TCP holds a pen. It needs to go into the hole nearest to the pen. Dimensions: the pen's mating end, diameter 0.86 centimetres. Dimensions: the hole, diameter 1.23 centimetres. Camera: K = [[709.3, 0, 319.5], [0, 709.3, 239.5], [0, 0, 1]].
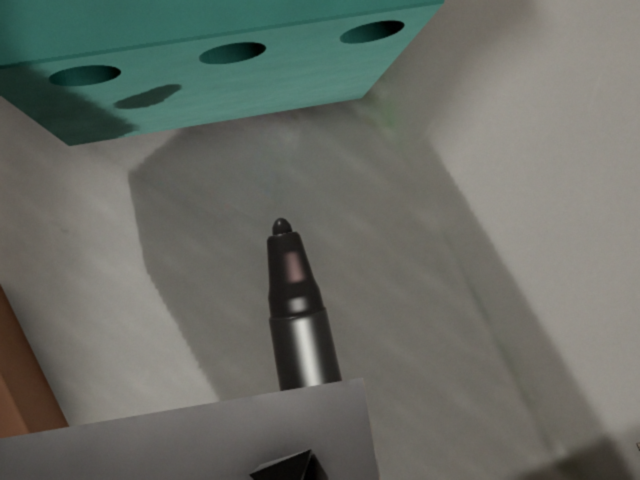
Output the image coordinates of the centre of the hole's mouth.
(232, 53)
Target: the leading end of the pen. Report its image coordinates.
(279, 217)
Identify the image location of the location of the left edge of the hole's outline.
(198, 59)
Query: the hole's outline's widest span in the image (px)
68
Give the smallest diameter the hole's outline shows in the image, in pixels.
19
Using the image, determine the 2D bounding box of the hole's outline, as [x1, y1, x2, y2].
[198, 42, 265, 64]
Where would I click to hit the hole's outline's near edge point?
(230, 43)
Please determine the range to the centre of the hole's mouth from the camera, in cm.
13.3 cm
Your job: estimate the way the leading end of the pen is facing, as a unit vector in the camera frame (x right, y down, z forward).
[-0.18, -0.98, -0.03]
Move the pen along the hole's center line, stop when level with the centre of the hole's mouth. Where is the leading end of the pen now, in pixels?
(247, 51)
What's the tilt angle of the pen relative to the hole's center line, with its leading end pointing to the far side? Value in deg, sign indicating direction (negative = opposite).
-2
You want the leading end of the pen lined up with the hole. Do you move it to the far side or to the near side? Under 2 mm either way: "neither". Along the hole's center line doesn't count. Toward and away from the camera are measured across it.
neither
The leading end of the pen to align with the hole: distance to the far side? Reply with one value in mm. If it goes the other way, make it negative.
-0.2
